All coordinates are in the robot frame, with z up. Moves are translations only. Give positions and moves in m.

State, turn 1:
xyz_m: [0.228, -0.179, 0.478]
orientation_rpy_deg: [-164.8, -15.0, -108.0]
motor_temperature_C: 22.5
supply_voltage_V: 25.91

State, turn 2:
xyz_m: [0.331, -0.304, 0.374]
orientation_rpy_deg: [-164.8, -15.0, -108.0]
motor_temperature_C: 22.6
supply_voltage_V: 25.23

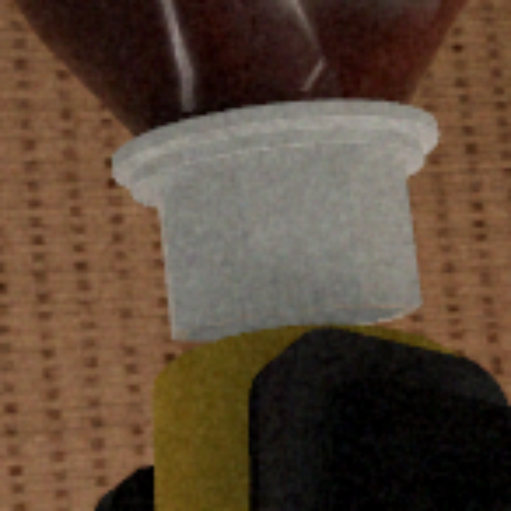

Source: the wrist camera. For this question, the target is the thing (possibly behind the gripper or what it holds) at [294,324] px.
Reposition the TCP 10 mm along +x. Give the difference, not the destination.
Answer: [0.010, 0.000, 0.000]

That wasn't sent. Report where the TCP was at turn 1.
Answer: [0.228, -0.179, 0.478]
